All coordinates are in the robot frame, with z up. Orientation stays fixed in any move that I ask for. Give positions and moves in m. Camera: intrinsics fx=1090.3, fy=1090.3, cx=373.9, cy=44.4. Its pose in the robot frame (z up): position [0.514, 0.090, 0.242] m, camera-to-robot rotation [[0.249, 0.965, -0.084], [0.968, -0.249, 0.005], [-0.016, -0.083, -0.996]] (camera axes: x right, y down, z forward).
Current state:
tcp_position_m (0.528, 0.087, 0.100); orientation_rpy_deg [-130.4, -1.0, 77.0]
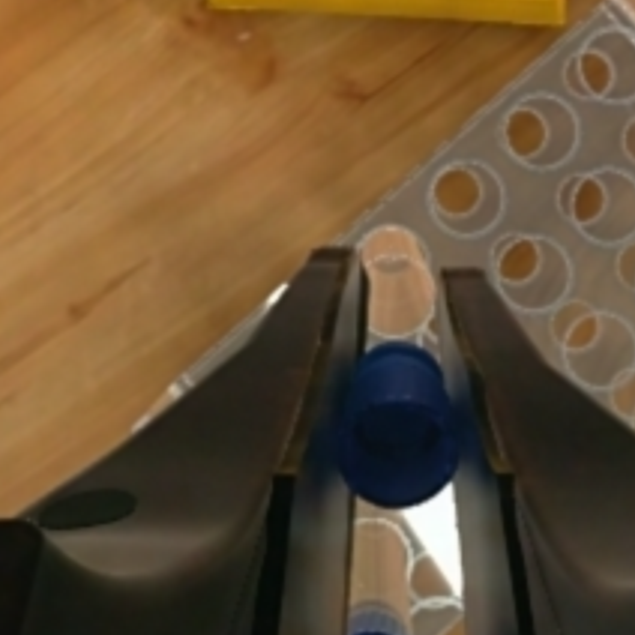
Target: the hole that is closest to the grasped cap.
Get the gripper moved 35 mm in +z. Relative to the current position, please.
(0.000, 0.000, 0.035)

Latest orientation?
[-130.4, -1.0, 77.0]
